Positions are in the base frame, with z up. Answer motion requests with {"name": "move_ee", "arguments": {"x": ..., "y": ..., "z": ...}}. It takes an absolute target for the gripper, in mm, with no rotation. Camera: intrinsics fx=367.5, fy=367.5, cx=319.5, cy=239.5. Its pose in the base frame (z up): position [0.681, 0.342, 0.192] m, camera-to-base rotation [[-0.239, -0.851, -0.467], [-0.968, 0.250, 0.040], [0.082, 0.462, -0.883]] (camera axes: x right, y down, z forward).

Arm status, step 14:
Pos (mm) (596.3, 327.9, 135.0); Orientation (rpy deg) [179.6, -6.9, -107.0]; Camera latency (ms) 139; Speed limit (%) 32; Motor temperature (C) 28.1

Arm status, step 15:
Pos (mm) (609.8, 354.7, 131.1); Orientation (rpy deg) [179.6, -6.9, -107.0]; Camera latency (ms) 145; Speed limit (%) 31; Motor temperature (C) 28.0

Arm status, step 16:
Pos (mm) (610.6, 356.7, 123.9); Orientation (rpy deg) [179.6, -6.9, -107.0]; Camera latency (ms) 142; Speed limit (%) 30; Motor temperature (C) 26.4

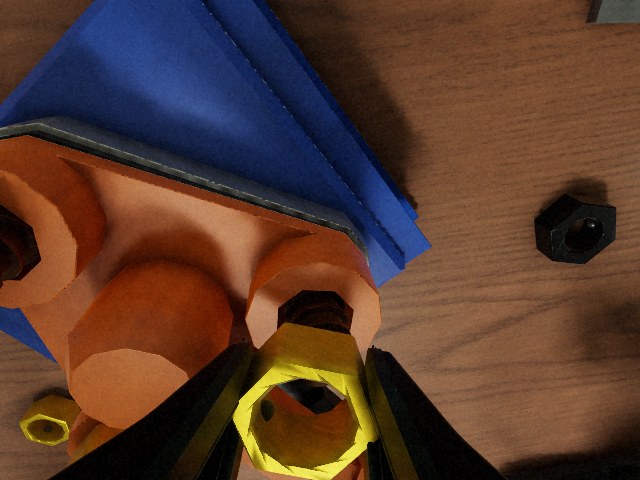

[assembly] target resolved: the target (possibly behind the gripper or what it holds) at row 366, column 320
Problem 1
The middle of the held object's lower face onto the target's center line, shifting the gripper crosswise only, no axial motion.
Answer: {"name": "move_ee", "arguments": {"x": 608.4, "y": 353.5, "z": 123.9}}
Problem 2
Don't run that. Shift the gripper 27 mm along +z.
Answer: {"name": "move_ee", "arguments": {"x": 610.6, "y": 356.7, "z": 150.9}}
